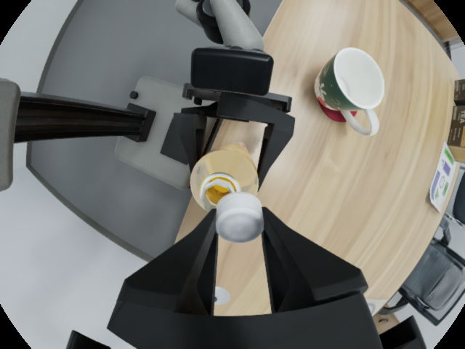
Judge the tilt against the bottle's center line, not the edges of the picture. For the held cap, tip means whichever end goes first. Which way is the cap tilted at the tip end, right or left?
Left
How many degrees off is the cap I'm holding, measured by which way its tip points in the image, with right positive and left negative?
-5.8°
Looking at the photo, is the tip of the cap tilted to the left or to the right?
To the left.
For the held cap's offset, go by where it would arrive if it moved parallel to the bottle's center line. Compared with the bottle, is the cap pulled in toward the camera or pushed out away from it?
Pushed out
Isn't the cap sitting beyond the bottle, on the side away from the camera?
Yes
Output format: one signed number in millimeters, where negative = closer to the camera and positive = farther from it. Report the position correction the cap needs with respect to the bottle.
-2.0
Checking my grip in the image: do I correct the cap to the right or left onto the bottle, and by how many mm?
Left, 15.5 mm
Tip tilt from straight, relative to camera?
16.6° toward the camera.
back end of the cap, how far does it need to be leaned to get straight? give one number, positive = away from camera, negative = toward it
-16.6°
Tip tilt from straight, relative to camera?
16.6° toward the camera.
